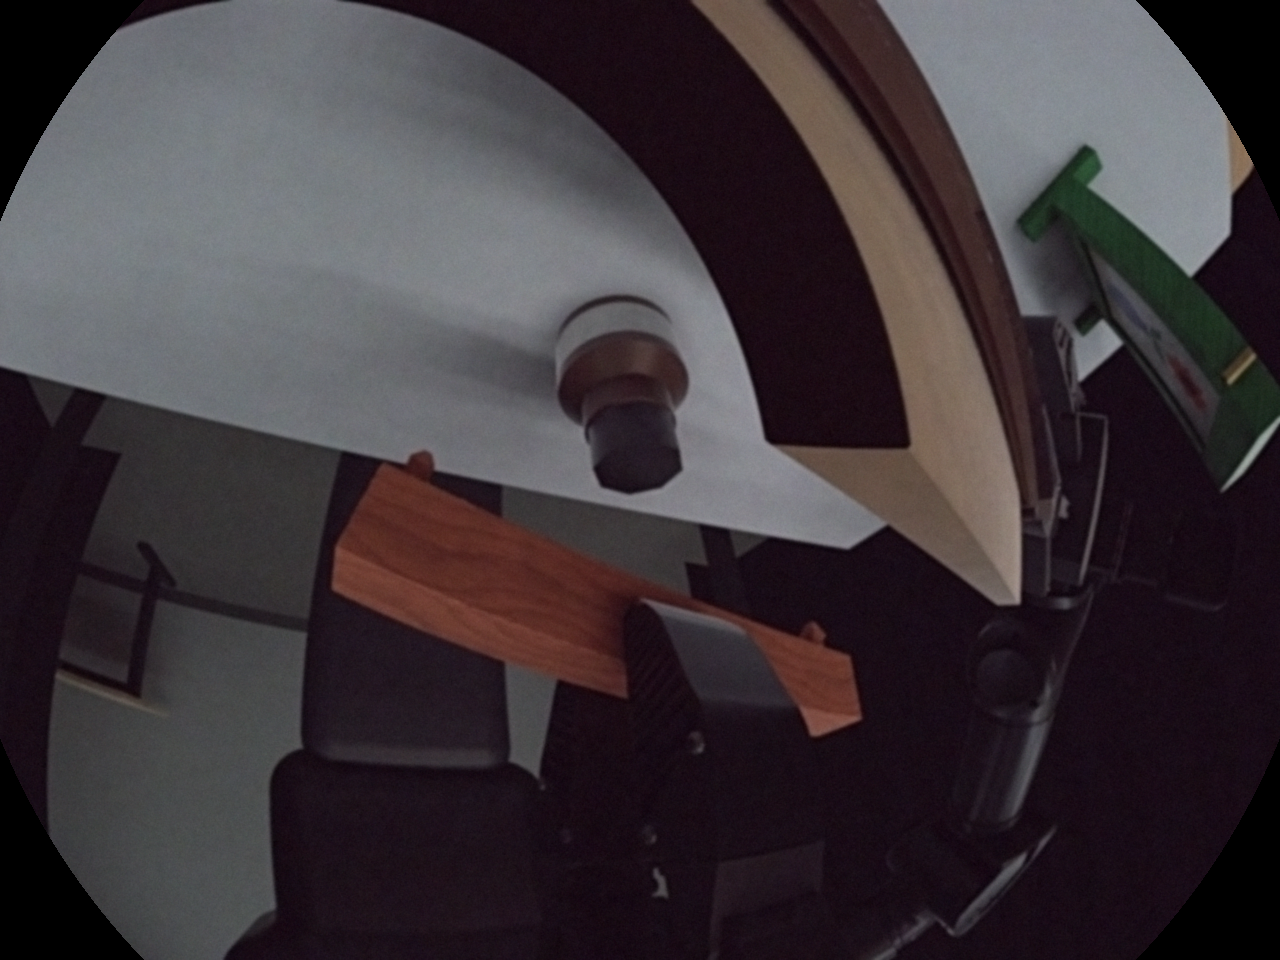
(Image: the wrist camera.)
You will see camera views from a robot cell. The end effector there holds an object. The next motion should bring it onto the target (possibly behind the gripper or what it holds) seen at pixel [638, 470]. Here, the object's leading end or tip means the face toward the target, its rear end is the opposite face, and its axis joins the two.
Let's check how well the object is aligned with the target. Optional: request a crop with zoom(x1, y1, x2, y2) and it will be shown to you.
zoom(320, 20, 960, 660)
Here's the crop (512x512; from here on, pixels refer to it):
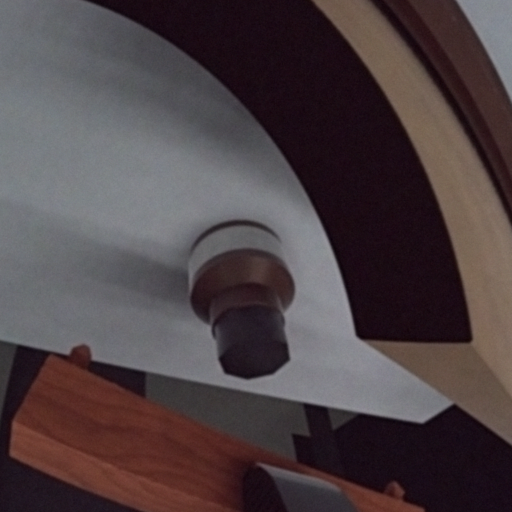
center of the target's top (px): [254, 360]
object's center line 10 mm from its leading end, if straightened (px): [271, 456]
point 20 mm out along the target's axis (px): [261, 400]

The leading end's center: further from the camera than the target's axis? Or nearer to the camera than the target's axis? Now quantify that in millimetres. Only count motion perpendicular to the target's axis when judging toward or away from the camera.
nearer, 3.6 mm

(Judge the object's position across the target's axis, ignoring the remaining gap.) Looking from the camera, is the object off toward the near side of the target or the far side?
Near side
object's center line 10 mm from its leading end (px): [266, 454]
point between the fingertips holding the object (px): [259, 483]
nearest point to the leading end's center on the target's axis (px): [268, 435]
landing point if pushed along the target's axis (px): [254, 355]

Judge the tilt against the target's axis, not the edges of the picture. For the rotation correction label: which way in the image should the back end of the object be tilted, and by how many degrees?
Right, 9.0°

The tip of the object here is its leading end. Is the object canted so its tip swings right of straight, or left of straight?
Right
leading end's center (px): [267, 432]
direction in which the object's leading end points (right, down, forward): [0.04, -0.69, 0.73]

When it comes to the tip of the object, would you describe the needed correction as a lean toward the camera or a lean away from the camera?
Toward

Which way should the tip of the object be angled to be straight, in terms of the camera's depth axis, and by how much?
Toward the camera, 14.0°
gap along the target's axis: 35.5 mm
